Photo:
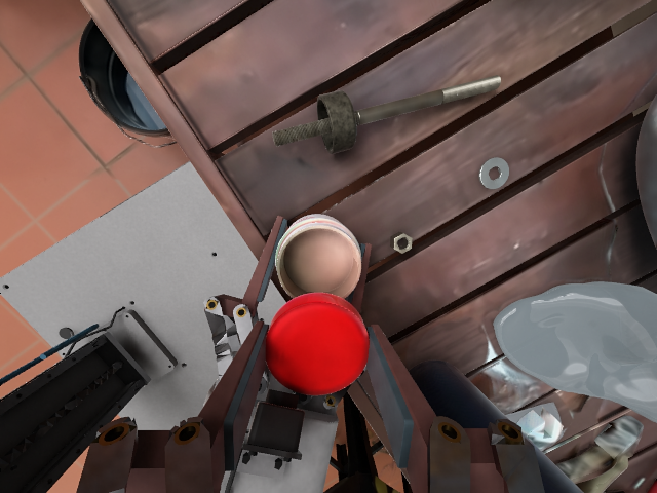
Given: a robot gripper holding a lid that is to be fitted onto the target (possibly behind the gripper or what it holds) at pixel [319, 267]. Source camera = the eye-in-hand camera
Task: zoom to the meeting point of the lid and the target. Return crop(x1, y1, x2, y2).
crop(120, 143, 470, 493)
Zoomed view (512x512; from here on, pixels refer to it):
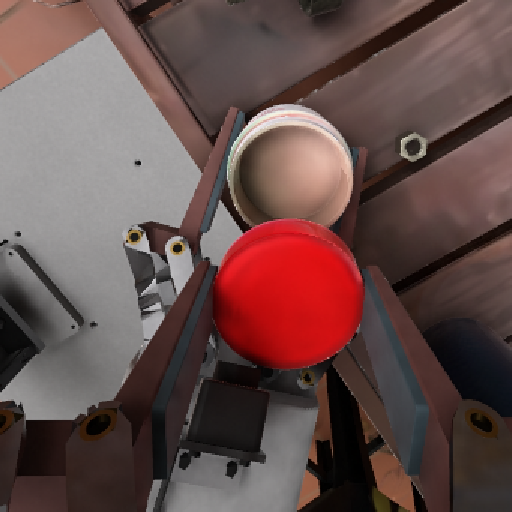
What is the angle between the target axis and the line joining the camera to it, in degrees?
17
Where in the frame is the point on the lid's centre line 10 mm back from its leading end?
x=289, y=300
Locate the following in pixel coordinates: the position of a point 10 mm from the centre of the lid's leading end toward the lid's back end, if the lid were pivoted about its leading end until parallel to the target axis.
x=289, y=300
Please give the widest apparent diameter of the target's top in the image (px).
125
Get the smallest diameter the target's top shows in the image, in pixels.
118
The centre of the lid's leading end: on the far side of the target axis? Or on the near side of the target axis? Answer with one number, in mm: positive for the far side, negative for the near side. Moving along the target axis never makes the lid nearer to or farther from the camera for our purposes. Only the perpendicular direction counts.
38.0
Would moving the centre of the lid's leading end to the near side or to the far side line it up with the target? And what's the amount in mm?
38.0 mm to the near side
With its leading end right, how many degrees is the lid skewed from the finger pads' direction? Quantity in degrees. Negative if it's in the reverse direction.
0
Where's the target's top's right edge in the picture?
x=353, y=178
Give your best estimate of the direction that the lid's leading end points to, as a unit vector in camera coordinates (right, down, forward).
[-0.06, -0.21, 0.98]
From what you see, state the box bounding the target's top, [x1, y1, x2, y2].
[229, 121, 353, 240]
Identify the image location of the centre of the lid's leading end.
x=288, y=284
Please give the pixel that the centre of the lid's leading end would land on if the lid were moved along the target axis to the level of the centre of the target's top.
x=288, y=268
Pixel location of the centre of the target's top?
x=291, y=182
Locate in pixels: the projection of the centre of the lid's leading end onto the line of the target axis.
x=292, y=192
